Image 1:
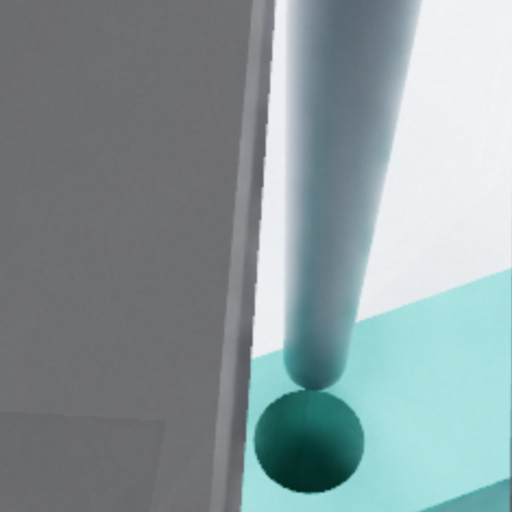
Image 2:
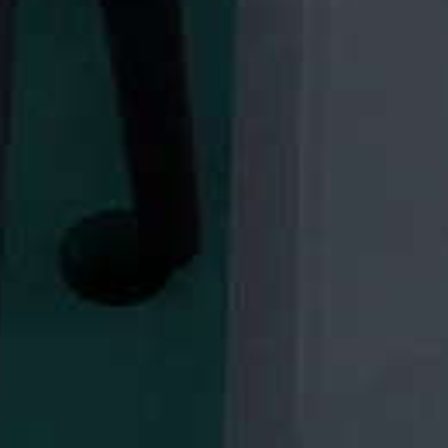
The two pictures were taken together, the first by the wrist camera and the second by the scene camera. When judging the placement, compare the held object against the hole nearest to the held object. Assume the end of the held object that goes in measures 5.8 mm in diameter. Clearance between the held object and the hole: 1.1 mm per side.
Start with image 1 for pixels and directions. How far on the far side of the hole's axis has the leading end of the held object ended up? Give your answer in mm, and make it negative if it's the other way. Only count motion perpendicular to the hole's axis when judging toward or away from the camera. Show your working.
Image 1: bottom at (314,368), hole at (309,441)
Image 2: bottom at (174,256), hole at (116,257)
Let g be the gap along the axis, d the offset away from image 1's camera, and s the offset to the right in image 1
s ≈ -0.2 mm
In image 1 it looks 5.2 mm out along the axis: 0.38 g + 0.93 d = 5.2
In image 2 it looks 0.1 mm out along the axis: 0.57 g - 0.4 d - 0.72 s = 0.1
Solving: g = 3.0 mm, d = 4.4 mm
=> 4.4
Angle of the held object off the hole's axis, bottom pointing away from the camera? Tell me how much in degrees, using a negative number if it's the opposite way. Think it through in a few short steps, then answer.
If it were straight, the held object would be seen about 24° from end-on
It's seen about 18° from end-on
Its tail end leans 24 - 18 = 6° toward the camera, so its bottom points away from the camera
=> 6
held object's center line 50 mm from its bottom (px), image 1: (343,93)
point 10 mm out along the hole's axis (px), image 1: (315,386)
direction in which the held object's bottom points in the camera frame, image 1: [-0.06, 0.41, 0.91]
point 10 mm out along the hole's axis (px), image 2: (117,173)
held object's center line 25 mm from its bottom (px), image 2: (143,23)
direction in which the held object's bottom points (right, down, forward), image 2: [0.07, 0.63, 0.77]
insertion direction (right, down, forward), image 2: [-0.03, 0.59, 0.80]
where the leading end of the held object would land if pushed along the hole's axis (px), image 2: (173,281)
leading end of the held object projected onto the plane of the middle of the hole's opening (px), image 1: (312,385)
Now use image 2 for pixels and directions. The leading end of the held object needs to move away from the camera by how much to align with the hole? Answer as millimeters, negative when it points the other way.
1.9
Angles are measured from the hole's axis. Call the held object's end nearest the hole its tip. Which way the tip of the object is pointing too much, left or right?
It points too much to the right.
